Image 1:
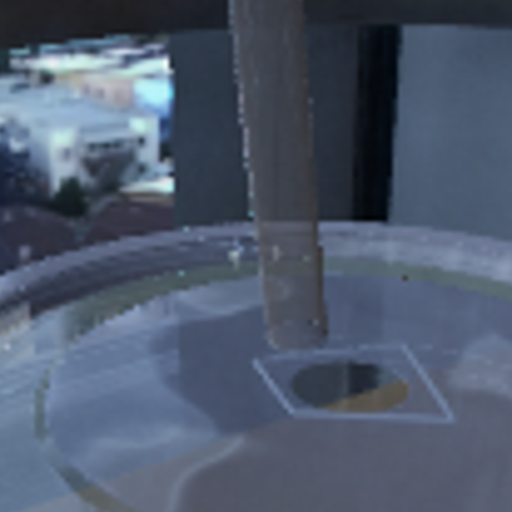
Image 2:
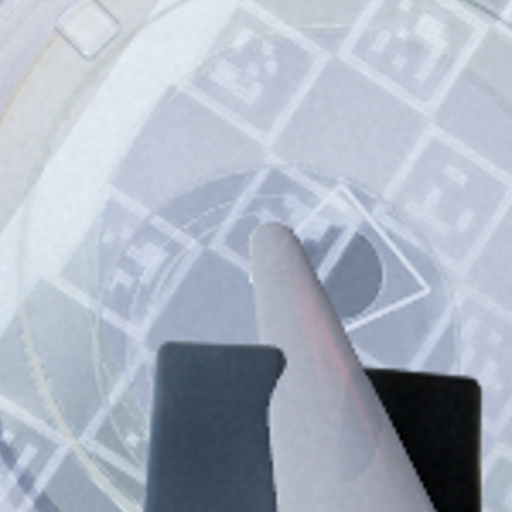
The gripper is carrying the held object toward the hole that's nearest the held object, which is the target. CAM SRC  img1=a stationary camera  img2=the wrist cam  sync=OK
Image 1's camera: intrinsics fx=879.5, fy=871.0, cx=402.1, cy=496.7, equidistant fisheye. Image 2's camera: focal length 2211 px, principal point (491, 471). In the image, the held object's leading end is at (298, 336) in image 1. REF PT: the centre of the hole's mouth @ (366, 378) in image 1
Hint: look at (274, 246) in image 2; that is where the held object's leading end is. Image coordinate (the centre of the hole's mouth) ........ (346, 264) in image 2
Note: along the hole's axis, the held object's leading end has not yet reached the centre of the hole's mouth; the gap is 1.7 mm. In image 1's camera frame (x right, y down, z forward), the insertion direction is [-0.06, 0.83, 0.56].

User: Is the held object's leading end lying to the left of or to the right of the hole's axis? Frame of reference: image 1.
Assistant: Left

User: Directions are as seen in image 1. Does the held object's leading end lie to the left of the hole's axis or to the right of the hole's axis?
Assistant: Left

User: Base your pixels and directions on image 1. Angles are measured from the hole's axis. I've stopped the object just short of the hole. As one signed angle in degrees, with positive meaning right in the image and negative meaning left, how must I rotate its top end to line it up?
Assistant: 5°

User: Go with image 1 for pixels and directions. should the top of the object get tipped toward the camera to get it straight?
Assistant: no

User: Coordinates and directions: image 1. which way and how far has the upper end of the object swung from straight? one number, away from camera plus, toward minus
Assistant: -8°

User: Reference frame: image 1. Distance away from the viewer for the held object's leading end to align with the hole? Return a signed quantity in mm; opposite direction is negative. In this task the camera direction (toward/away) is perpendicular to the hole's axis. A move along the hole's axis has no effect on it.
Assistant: -5.6

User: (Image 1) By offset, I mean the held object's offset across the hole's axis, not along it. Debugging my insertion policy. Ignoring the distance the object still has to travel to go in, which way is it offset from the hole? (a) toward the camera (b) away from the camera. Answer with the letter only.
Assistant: b
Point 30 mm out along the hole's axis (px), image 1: (382, 53)
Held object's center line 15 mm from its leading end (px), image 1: (283, 196)
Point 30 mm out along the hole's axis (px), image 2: (363, 234)
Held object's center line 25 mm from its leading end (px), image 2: (278, 260)
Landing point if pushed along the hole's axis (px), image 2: (274, 247)
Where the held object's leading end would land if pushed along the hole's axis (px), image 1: (298, 352)
